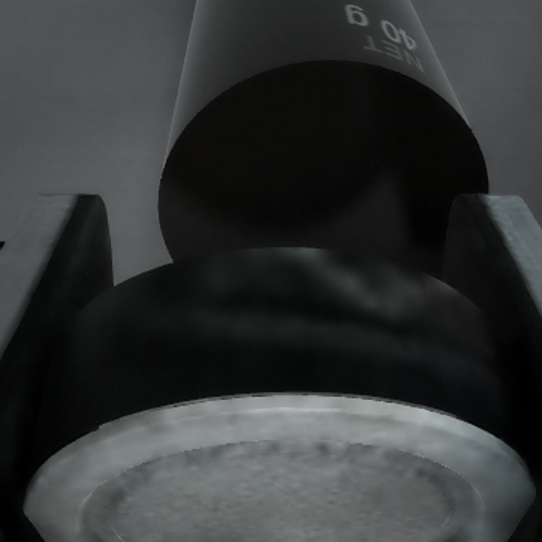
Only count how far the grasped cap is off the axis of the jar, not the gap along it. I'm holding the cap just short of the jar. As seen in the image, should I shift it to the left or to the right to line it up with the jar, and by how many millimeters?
To the right, 6 mm
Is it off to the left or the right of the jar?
left
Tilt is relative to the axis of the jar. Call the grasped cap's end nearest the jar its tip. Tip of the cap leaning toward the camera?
Yes
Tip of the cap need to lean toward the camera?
No
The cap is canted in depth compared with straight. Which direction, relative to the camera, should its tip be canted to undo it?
Away from the camera
